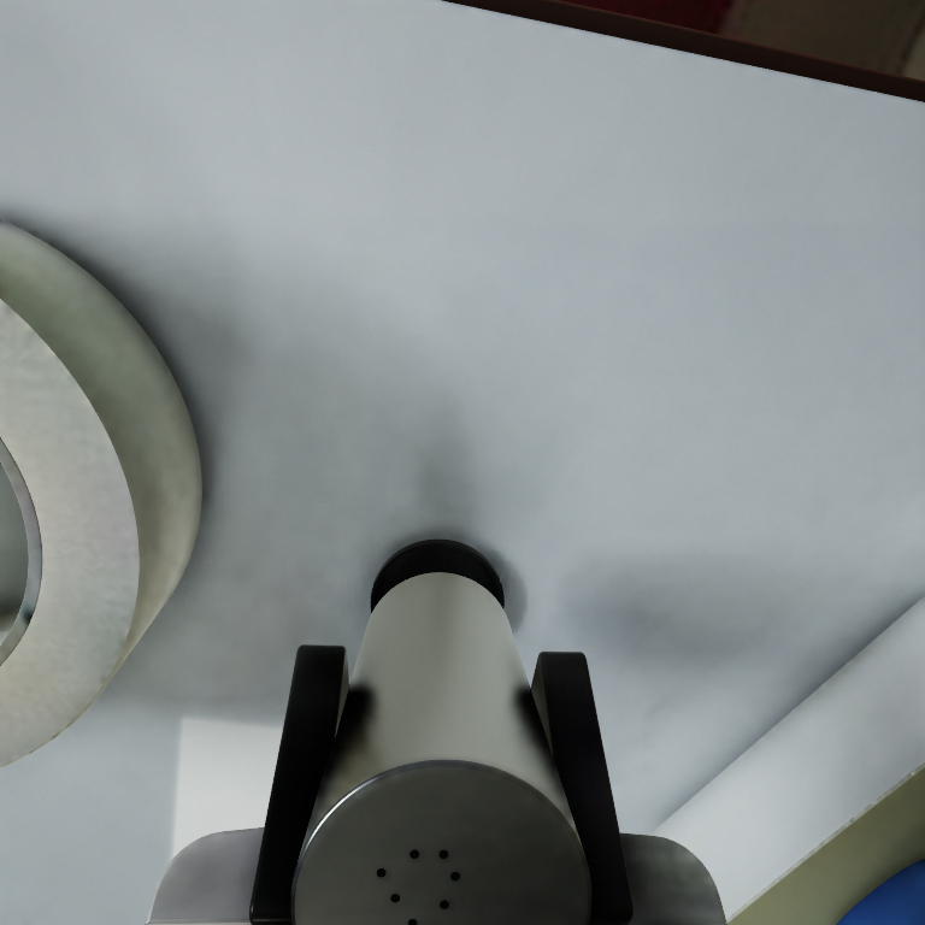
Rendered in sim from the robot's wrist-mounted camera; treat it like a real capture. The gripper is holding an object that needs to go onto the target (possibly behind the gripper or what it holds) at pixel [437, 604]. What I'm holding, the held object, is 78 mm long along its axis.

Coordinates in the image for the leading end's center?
x=438, y=645

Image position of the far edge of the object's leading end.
x=439, y=716

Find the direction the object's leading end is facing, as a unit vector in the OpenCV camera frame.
[-0.04, -0.10, 0.99]

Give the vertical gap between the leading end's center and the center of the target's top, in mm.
22.6 mm

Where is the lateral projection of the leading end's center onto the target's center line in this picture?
x=438, y=657

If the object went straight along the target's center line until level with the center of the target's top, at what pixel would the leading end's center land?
x=438, y=593

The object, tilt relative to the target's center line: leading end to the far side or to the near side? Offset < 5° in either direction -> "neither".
far side

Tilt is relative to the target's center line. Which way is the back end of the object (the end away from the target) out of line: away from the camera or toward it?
Toward it

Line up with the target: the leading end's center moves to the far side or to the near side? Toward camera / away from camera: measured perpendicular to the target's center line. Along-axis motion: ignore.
far side

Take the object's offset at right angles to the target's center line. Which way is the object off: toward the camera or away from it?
Toward the camera, 2.9 mm.

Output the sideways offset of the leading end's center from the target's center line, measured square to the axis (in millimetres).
2.9 mm
